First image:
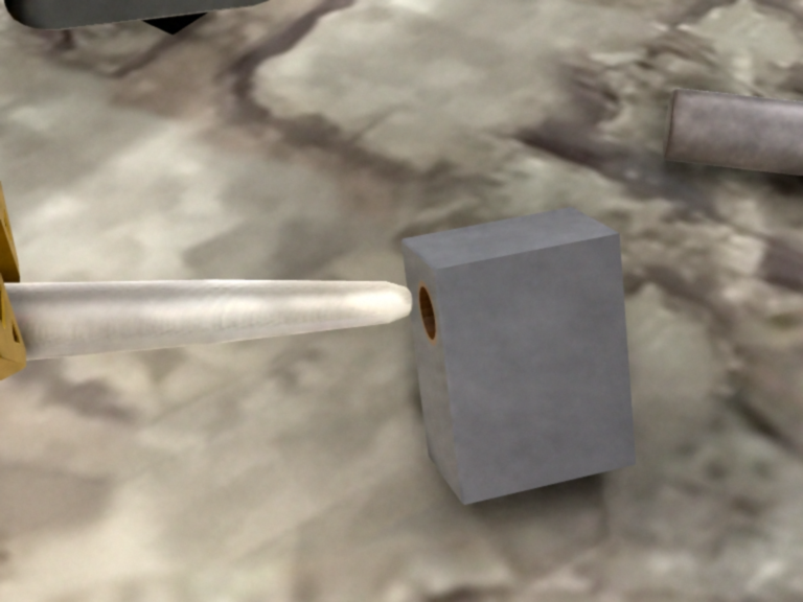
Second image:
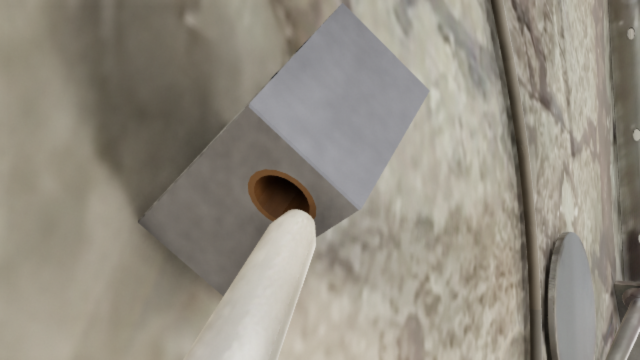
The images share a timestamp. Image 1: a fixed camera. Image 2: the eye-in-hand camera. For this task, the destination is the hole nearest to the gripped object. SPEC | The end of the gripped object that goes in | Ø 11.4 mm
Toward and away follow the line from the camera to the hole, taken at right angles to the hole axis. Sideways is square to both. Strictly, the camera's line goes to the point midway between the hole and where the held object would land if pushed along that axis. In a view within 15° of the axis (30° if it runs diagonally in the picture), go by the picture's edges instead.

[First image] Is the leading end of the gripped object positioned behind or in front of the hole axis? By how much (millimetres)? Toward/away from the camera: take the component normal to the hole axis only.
in front, 5.6 mm
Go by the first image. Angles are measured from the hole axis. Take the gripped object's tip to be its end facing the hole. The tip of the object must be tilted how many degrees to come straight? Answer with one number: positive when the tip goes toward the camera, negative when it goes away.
+6°
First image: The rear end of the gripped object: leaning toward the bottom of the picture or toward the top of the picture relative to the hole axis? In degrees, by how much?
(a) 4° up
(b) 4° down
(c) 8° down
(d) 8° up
d
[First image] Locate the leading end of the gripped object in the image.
(408, 301)
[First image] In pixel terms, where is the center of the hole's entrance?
(427, 313)
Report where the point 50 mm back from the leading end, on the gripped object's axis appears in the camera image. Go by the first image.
(181, 311)
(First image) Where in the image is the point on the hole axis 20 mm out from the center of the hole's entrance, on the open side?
(341, 330)
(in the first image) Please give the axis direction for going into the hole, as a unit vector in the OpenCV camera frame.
[0.96, -0.19, 0.21]
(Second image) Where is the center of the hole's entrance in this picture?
(281, 199)
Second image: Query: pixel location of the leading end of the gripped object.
(300, 220)
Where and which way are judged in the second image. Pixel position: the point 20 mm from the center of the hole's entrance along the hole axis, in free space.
(229, 271)
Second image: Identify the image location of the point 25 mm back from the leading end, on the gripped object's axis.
(252, 318)
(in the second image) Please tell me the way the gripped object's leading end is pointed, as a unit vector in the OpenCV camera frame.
[0.27, -0.56, 0.78]
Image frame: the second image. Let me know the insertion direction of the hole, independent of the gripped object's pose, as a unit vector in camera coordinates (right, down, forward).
[0.41, -0.61, 0.68]
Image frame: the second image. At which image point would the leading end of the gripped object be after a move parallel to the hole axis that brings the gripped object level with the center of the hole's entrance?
(311, 204)
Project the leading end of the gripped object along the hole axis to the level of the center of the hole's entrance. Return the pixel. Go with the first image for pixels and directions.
(430, 297)
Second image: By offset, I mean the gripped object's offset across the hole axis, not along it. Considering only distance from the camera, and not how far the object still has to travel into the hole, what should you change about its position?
Move it farther from the camera
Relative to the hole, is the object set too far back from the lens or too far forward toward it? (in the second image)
Too far forward toward the lens, 4.0 mm.
